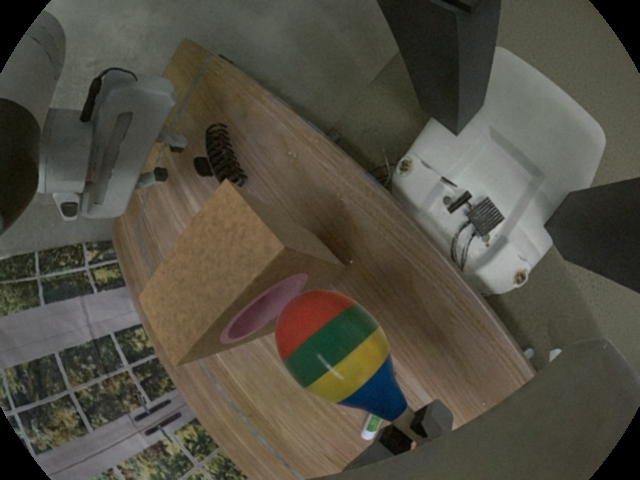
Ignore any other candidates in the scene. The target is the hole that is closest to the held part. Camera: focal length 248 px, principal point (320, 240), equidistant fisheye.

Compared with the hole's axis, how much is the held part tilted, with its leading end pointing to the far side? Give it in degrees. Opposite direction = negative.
4
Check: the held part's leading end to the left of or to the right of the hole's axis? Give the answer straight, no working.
right
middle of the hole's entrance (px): (265, 310)
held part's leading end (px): (291, 300)
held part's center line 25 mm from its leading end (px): (318, 331)
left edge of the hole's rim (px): (230, 338)
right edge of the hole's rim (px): (301, 282)
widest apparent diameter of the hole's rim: 91 px
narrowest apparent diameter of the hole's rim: 23 px
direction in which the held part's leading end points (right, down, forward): [-0.66, -0.65, 0.37]
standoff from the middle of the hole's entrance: 8.6 mm
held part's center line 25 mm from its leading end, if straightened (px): (318, 332)
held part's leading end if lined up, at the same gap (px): (273, 320)
